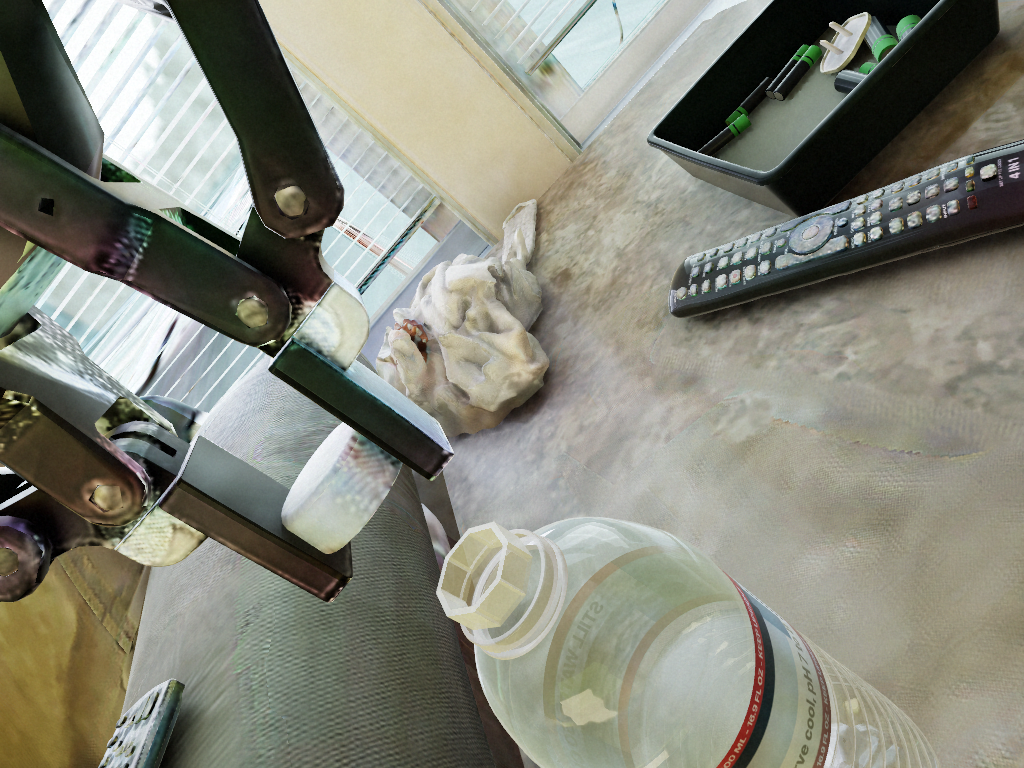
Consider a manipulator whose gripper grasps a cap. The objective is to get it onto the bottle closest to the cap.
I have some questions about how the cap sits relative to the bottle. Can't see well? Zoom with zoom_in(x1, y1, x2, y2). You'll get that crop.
zoom_in(290, 410, 580, 700)
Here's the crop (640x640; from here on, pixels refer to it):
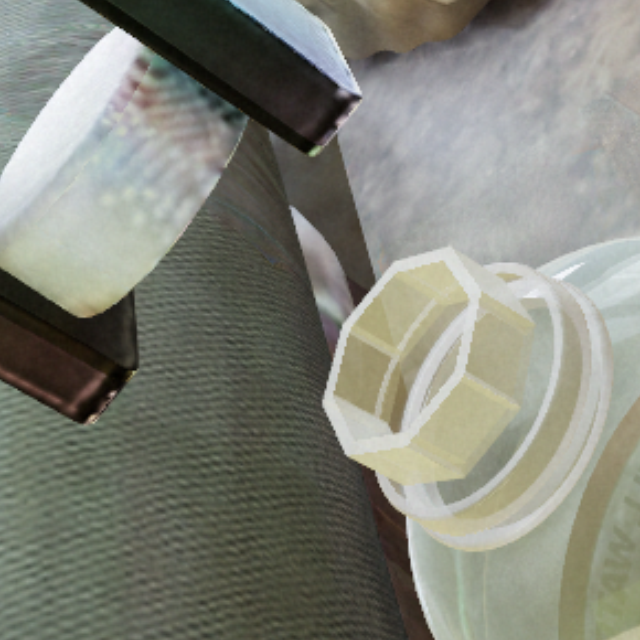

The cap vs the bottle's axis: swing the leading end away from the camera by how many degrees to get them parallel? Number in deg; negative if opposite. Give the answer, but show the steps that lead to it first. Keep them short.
If it were straight, the cap would be seen about 65° from end-on
It's seen about 75° from end-on
Its back end leans 75 - 65 = 10° away from the camera, so its leading end points towards the camera
Final answer: 10

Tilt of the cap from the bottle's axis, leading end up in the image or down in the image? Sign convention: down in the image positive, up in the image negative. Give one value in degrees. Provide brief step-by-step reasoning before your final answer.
Leading end at (164, 186)
10 mm back along its center line: (73, 125)
If it were straight, that would be at (74, 133)
The difference has a component of 6.2 px up in the image
At about 11.76 px/mm, that's 6.2 / 11.76 = 0.5 mm
Its back end leans asin(0.5 / 10) = 3° that way, so its leading end points down in the image
Final answer: 3

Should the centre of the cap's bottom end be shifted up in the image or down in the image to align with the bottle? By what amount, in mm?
down, 2.1 mm

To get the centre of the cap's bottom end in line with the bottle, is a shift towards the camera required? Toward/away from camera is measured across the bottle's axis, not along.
yes
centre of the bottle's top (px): (399, 348)
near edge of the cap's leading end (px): (203, 205)
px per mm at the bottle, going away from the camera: 6.0
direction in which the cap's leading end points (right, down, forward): [0.73, 0.59, 0.34]
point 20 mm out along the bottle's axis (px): (240, 257)
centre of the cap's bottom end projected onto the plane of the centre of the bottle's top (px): (381, 312)
